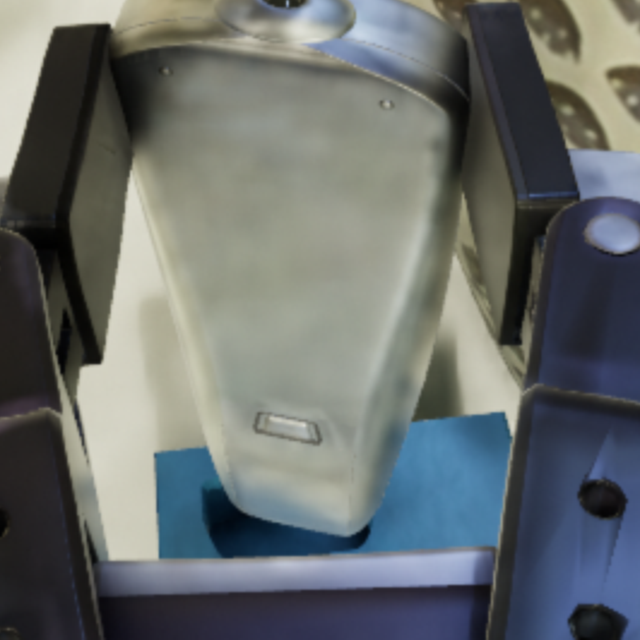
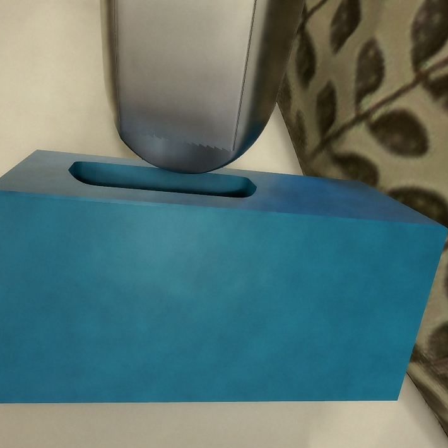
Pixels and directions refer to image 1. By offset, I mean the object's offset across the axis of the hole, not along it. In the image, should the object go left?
Yes
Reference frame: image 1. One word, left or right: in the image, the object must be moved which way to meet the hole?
left
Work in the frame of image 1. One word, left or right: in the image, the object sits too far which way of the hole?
right
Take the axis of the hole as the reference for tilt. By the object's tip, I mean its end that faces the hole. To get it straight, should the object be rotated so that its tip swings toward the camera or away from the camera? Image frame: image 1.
Toward the camera
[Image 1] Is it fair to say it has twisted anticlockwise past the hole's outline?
No
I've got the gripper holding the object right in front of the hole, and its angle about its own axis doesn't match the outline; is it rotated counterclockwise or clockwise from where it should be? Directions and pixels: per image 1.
It's rotated 20° clockwise from where it should be.
